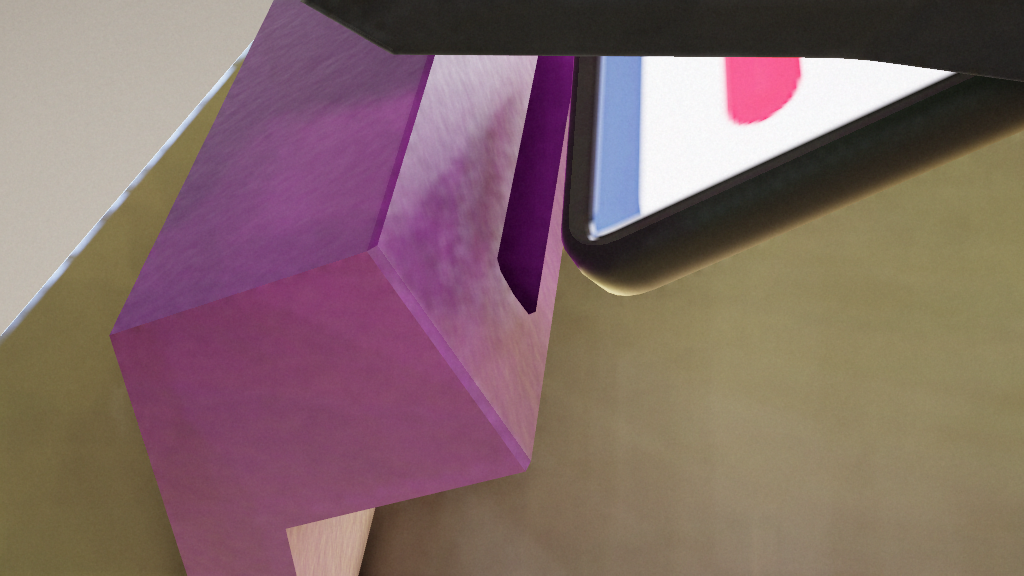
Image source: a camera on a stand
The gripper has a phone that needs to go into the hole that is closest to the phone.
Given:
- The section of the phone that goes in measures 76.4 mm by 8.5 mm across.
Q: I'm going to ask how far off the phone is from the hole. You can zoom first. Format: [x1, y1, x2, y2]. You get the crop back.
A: [330, 0, 860, 530]
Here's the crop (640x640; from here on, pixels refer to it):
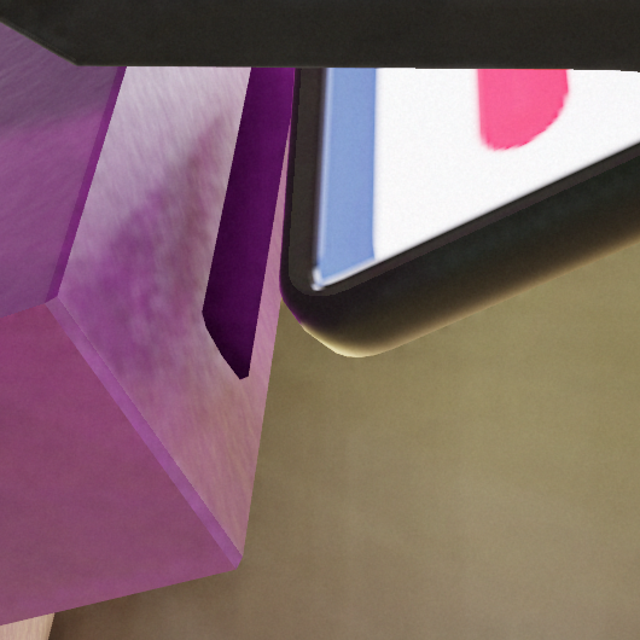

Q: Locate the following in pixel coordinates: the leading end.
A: [305, 109]

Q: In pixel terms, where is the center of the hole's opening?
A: [265, 122]

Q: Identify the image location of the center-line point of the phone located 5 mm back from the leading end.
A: [343, 88]

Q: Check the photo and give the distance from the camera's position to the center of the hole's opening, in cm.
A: 18.4 cm

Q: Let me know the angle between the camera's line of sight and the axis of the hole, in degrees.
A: 71.1

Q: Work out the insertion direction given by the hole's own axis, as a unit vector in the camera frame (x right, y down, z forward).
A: [-0.88, 0.26, 0.39]

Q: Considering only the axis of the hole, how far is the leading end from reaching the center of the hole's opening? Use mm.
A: 5 mm

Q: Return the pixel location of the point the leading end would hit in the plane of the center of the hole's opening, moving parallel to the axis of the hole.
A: [266, 122]

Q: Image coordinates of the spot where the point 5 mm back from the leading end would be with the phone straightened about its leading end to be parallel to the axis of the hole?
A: [347, 94]

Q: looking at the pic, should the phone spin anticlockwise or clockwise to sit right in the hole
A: clockwise

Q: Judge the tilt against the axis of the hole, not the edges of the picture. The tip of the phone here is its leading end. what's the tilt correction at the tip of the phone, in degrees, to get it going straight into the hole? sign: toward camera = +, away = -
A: +5.8°

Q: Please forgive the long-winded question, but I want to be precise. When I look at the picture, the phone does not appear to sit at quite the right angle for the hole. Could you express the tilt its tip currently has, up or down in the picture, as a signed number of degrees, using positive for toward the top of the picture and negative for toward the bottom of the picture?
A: -7.8°

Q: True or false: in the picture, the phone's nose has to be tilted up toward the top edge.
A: True
